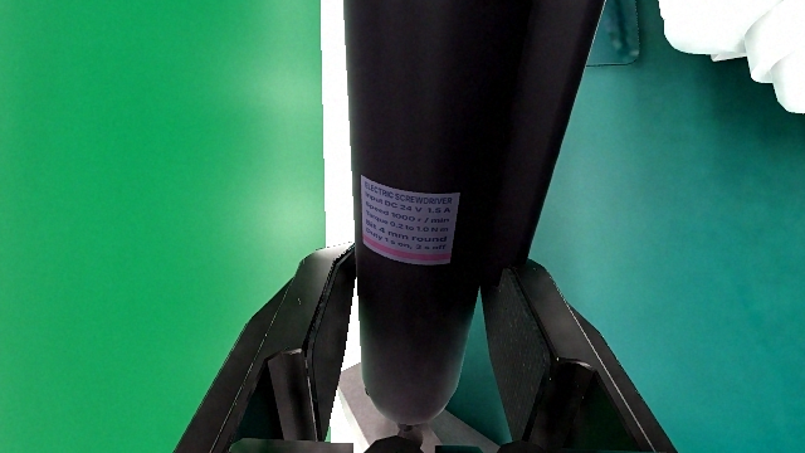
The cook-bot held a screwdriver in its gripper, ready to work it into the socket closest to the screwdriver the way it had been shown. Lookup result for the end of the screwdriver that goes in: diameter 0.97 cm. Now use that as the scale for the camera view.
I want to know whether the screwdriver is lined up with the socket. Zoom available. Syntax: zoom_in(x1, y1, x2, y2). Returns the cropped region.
zoom_in(350, 323, 480, 453)
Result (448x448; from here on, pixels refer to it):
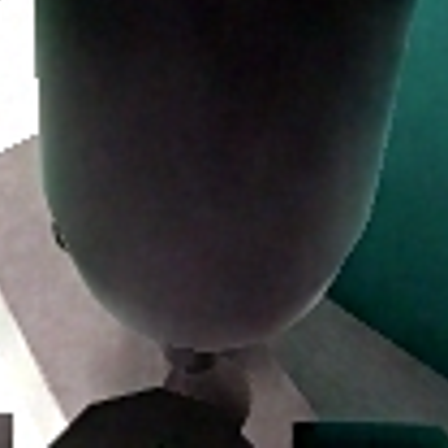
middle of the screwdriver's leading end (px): (193, 337)
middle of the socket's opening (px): (205, 399)
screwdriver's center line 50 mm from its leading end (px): (216, 61)
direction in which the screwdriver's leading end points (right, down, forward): [-0.04, 0.83, 0.56]
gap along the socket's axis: 1.3 mm
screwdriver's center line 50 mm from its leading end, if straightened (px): (134, 10)
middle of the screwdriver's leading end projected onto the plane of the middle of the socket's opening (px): (194, 344)
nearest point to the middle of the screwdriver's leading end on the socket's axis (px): (204, 391)
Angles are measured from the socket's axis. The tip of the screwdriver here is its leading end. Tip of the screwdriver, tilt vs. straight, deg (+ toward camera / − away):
-9°
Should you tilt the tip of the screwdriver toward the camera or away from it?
toward
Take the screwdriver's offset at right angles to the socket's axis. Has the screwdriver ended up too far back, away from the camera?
Yes
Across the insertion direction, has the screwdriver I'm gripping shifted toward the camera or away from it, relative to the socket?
It has shifted away from the camera.
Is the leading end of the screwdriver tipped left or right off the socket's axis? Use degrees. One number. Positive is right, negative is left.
-8
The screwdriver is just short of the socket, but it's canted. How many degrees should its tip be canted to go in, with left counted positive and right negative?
-8°
